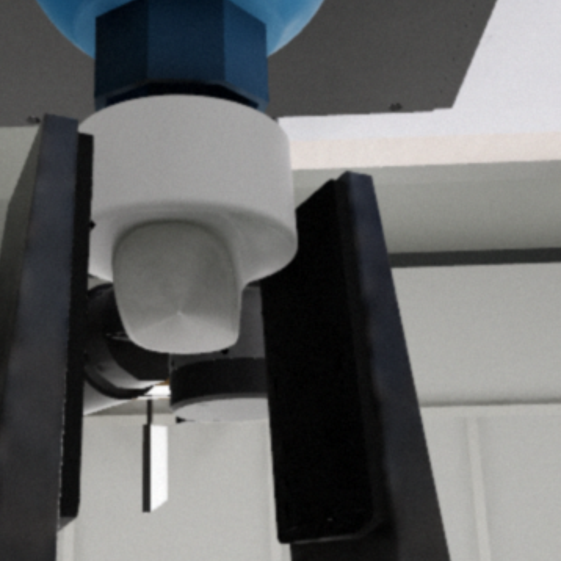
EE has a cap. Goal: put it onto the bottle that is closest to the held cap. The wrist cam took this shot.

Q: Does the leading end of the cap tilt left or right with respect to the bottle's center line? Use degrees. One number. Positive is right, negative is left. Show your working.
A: Leading end at (181, 151)
20 mm back along its center line: (180, 282)
If it were straight, that would be at (183, 287)
The difference has a component of 3.0 px left
At about 7.29 px/mm, that's 3.0 / 7.29 = 0.4 mm
Its rear end leans asin(0.4 / 20) = 1° that way, so its leading end points right
Final answer: +1

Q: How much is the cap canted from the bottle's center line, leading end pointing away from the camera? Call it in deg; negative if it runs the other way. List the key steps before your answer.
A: Leading end at (181, 151)
20 mm back along its center line: (180, 282)
If it were straight, that would be at (183, 287)
The difference has a component of 3.6 px towards the camera
At about 1.27 px/mm, that's 3.6 / 1.27 = 2.8 mm
Its rear end leans asin(2.8 / 20) = 8° that way, so its leading end points away from the camera
Final answer: +8

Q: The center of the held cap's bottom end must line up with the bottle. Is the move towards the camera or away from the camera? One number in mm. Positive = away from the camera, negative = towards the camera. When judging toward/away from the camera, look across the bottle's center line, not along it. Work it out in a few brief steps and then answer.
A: Leading end at (181, 151), bottle at (180, 113)
Gap along the axis ≈ 5.9 mm
Pushed straight on, it lands at (181, 114)
Its miss has a component of 0.2 px away from the camera
Scale that way ≈ 2.56 px/mm
Offset = 0.2 / 2.56 = 0.1 mm
Final answer: -0.1

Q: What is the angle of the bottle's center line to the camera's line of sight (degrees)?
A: 68

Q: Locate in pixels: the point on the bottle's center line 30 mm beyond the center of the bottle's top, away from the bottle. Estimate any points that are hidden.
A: (182, 317)

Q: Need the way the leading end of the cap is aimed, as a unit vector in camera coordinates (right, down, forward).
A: [-0.01, -0.92, 0.40]

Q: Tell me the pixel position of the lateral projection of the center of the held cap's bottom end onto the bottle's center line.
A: (180, 151)

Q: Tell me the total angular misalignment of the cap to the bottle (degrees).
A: 8
